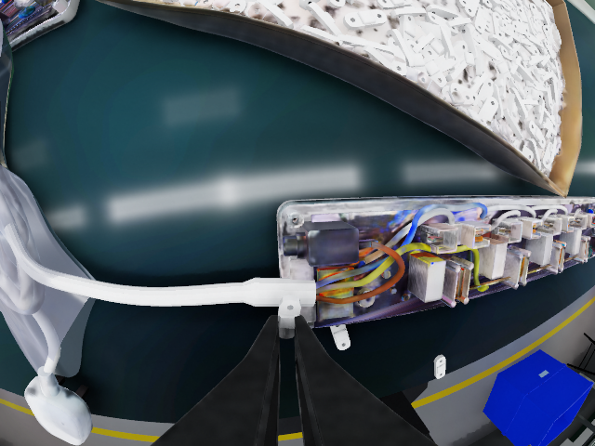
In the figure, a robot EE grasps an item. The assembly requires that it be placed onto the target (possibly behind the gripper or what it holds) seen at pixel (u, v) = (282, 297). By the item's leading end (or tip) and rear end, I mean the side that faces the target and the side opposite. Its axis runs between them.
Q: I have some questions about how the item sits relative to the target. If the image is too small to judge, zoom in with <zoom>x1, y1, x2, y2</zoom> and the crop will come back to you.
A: <zoom>210, 220, 370, 380</zoom>
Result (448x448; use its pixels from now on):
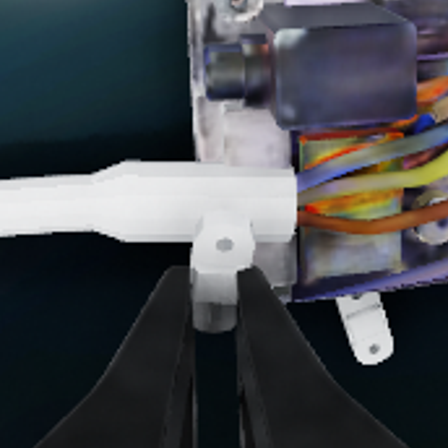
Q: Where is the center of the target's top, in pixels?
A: (202, 217)
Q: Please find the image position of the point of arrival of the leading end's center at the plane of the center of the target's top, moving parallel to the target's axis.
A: (214, 250)
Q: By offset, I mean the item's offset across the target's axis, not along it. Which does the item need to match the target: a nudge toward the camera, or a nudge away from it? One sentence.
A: It needs a nudge toward the camera.
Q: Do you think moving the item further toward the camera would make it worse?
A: No
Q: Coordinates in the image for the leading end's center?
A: (217, 267)
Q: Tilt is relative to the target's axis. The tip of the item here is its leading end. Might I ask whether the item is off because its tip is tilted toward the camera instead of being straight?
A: Yes
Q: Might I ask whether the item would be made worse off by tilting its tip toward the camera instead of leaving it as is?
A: Yes
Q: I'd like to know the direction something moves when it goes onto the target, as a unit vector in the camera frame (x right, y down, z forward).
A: [-0.13, -0.14, 0.98]
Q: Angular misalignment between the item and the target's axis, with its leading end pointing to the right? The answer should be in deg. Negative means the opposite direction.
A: 7
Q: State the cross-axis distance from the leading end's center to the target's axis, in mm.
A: 5.7 mm
